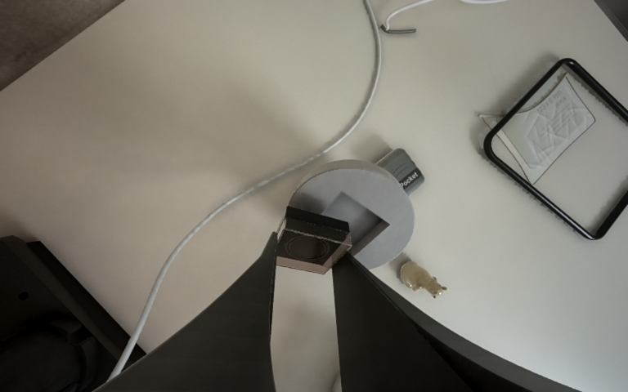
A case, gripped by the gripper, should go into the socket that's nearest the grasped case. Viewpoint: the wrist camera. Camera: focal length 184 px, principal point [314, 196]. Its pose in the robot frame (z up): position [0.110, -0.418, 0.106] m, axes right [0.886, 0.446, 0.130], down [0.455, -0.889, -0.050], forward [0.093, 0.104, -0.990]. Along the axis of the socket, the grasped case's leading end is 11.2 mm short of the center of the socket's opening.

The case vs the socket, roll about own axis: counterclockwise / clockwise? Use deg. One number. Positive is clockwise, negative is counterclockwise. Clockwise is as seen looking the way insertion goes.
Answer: -11.7
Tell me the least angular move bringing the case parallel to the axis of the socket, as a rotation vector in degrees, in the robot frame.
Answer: [-11, -11, -7]
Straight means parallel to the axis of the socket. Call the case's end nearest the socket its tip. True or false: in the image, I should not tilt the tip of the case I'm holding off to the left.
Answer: True
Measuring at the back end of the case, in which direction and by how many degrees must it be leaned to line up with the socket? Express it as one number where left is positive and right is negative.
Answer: +7.6°
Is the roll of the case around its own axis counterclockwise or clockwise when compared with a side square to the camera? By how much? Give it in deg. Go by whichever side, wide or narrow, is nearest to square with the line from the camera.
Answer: 18.1° clockwise
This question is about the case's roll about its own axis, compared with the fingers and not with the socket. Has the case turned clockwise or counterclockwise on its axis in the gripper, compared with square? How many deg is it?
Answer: 0.3° clockwise
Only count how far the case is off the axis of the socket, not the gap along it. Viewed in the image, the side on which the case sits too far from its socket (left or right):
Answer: Left
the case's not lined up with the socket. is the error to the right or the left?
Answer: to the left
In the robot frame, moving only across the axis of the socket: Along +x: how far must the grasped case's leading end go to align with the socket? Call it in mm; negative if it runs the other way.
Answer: 25.0
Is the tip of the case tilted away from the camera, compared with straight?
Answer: No
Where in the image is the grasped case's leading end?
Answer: [308, 232]
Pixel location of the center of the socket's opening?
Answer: [347, 227]
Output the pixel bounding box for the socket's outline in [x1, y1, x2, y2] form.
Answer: [306, 190, 390, 258]
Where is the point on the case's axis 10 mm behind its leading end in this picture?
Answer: [307, 244]
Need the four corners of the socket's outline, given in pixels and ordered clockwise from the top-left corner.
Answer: [341, 190], [390, 224], [351, 258], [306, 230]
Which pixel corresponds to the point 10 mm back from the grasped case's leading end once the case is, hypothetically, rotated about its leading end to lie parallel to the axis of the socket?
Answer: [305, 241]
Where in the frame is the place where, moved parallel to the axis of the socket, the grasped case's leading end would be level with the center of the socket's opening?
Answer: [310, 222]
